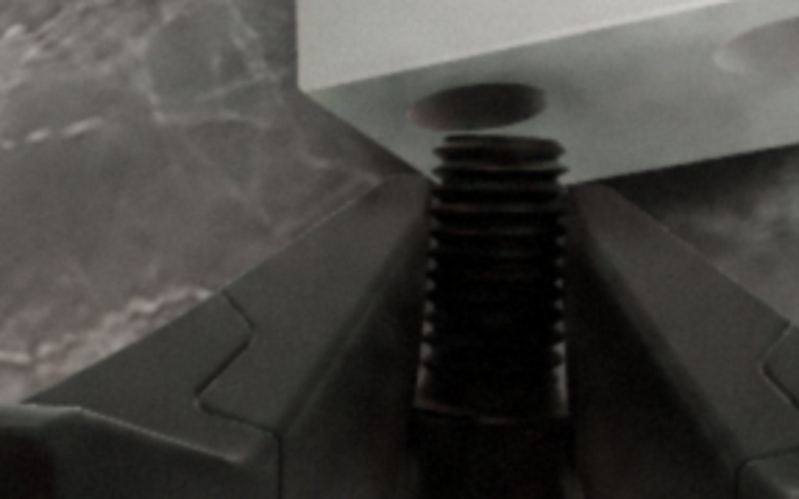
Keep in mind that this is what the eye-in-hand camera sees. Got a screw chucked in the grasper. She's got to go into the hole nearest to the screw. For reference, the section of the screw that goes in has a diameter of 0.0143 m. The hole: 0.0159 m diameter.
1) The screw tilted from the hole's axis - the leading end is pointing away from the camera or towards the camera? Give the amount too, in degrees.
towards, 13°
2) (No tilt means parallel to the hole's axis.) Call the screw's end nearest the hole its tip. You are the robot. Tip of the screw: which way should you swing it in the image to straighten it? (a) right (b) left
b
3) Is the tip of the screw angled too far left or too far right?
Too far right
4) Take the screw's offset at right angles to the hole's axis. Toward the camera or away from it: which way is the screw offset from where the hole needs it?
Toward
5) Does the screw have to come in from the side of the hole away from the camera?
No
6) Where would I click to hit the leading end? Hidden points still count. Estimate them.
[501, 138]
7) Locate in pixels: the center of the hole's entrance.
[479, 108]
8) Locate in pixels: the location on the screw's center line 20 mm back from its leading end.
[491, 345]
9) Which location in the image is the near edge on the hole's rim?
[475, 84]
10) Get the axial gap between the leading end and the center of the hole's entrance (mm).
5 mm
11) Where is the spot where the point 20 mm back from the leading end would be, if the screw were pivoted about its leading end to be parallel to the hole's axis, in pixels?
[526, 345]
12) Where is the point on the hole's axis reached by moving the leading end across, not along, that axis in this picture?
[484, 153]
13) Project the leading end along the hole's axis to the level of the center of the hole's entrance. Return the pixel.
[495, 91]
